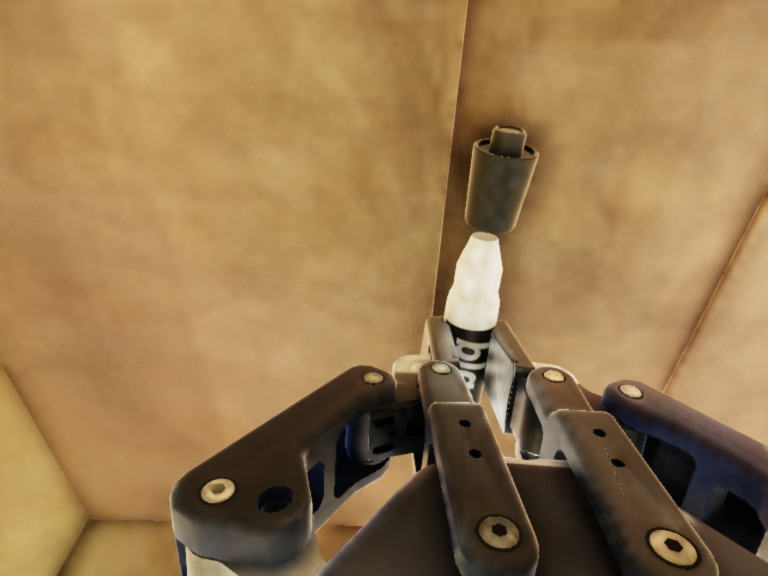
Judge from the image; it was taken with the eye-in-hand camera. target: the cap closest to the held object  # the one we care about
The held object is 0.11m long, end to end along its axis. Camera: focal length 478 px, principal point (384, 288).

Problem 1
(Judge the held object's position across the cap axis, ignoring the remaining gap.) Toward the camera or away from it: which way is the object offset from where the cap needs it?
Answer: Toward

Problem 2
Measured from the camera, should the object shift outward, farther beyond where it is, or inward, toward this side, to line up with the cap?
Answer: Outward

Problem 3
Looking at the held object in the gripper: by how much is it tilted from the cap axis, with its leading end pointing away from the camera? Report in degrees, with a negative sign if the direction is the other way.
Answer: 8

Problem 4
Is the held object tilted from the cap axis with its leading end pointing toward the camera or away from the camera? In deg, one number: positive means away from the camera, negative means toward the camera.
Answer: 8

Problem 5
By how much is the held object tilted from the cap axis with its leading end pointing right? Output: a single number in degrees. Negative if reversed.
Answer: -2

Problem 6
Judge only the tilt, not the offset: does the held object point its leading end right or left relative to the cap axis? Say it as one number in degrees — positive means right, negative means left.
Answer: -2
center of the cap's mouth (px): (489, 221)
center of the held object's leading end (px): (485, 236)
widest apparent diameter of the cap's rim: 49 px
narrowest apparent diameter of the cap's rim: 20 px
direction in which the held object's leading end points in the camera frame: [0.08, -0.90, -0.44]
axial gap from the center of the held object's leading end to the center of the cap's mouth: 4 mm
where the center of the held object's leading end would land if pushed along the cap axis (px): (487, 224)
